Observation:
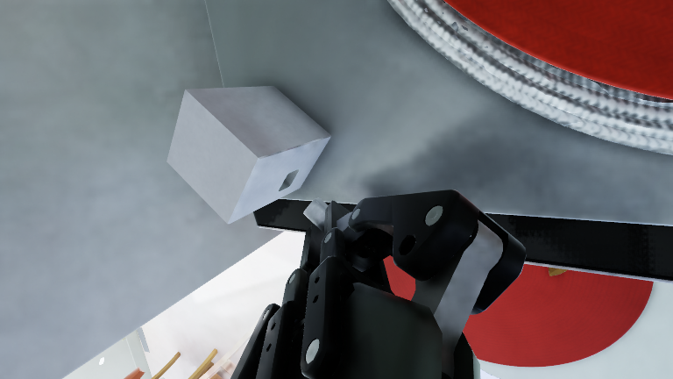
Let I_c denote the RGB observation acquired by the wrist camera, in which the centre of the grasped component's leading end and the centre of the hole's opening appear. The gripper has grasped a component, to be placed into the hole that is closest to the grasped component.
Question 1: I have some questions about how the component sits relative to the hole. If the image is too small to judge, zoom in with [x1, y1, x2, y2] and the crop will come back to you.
[250, 140, 350, 240]
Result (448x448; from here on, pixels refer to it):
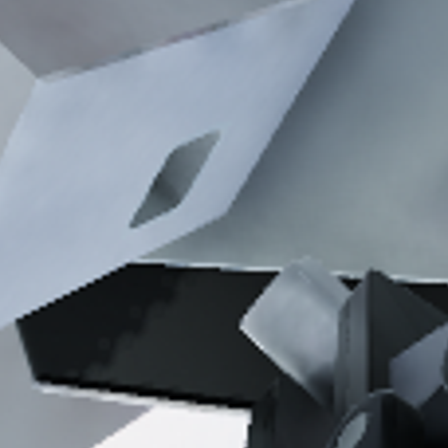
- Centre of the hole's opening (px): [175, 179]
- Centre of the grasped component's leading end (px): [273, 288]
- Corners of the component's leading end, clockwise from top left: [288, 259], [312, 250], [259, 315], [233, 326]
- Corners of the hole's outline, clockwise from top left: [171, 148], [226, 125], [179, 207], [124, 233]
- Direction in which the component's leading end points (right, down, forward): [-0.73, -0.67, 0.17]
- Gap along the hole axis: 19.2 mm
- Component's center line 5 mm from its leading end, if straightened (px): [300, 313]

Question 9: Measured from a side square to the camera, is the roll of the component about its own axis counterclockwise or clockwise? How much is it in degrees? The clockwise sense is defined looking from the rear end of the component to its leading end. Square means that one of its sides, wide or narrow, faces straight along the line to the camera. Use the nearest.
22° counterclockwise

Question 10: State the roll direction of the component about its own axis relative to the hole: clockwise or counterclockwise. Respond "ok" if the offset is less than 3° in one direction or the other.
Clockwise

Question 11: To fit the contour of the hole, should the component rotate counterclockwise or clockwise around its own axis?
Counterclockwise
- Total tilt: 2°
